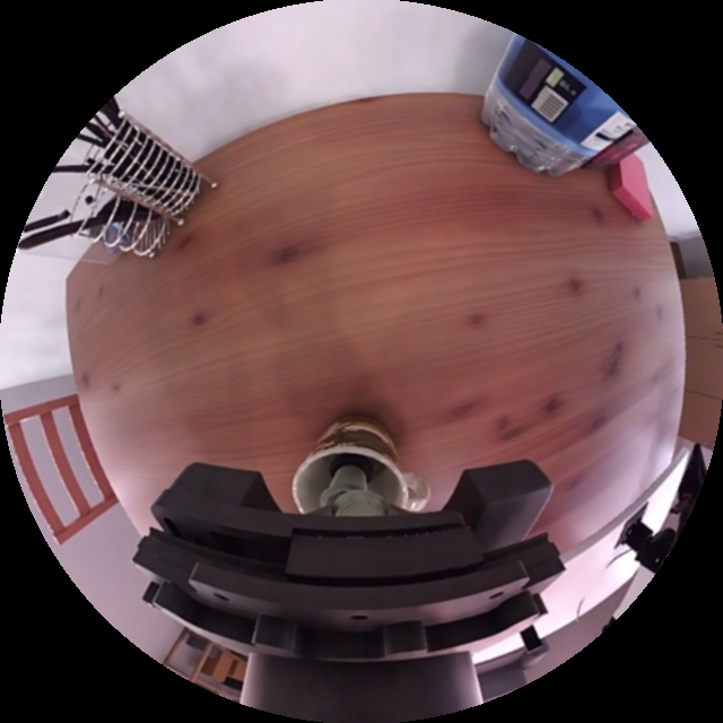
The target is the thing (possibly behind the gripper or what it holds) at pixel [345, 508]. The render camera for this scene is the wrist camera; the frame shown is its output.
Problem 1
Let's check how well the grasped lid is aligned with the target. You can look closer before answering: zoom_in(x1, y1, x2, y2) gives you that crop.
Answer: zoom_in(290, 440, 440, 590)
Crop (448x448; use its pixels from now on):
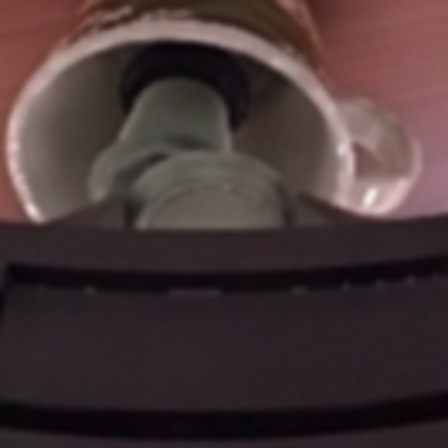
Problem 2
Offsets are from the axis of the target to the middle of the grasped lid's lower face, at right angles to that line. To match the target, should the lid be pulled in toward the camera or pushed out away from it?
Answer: Pushed out
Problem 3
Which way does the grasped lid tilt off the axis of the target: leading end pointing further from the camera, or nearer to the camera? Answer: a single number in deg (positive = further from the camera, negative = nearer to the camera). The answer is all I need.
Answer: 10
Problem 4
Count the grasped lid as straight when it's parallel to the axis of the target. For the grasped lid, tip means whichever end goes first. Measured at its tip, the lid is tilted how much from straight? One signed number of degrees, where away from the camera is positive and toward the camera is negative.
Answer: +10°
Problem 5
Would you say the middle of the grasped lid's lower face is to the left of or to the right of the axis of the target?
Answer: Right
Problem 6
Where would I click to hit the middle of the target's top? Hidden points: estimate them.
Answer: x=165, y=206
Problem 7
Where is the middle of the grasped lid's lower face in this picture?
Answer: x=210, y=222
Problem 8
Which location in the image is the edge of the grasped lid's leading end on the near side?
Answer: x=219, y=149
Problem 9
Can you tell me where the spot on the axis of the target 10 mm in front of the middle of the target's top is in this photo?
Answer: x=160, y=235
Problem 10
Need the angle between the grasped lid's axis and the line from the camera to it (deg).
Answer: 32
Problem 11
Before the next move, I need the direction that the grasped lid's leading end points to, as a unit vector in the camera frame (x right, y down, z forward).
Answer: [-0.02, 0.05, 1.00]
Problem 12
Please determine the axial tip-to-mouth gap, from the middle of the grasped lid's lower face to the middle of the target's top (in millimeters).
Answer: 7.9
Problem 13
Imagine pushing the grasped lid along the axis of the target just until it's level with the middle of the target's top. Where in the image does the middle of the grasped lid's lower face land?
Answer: x=212, y=199
